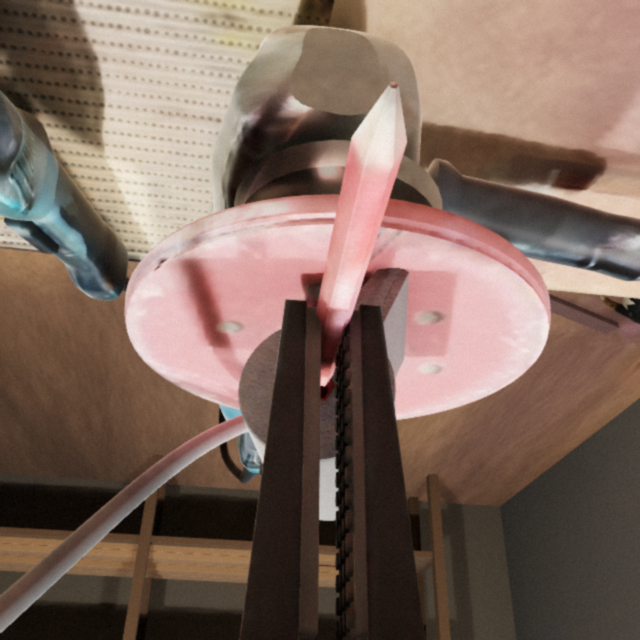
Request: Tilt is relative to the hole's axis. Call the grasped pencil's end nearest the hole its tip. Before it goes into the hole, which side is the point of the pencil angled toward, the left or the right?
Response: It's angled toward the left.
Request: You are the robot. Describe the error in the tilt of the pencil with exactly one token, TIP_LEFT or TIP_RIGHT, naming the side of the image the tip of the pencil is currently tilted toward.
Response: TIP_LEFT
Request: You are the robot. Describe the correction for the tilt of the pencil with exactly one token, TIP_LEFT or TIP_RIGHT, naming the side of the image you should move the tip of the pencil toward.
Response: TIP_RIGHT
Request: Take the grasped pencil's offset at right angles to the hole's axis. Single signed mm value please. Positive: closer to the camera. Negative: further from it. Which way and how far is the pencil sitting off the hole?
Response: -1.8
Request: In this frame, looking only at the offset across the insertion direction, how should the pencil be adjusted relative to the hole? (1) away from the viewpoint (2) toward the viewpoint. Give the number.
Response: 2
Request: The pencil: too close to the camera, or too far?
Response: Too far
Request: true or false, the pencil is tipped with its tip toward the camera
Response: false
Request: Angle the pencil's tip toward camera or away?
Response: toward
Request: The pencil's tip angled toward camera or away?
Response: away
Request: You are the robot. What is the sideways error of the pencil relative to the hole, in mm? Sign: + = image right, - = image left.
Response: +1.1 mm
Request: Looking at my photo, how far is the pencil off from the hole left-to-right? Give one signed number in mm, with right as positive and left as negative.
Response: +1.1 mm
